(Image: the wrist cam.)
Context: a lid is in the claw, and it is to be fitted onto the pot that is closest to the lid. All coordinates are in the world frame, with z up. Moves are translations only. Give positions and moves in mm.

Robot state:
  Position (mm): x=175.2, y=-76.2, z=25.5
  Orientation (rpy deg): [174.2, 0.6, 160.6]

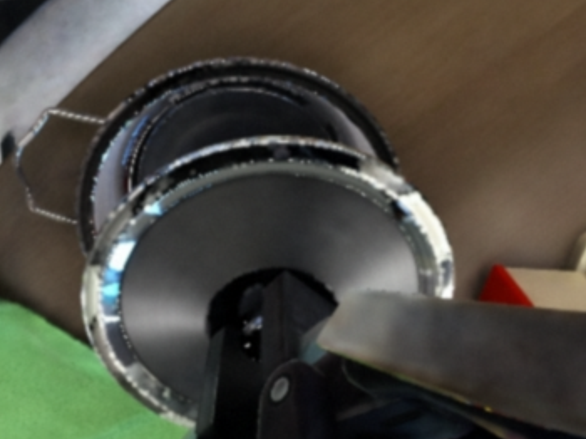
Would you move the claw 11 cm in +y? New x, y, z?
x=175.2, y=33.8, z=25.5

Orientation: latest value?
[174.2, 0.6, 160.6]

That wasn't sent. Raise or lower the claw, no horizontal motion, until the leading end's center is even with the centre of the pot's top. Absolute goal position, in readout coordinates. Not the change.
x=175.2, y=-76.2, z=0.5
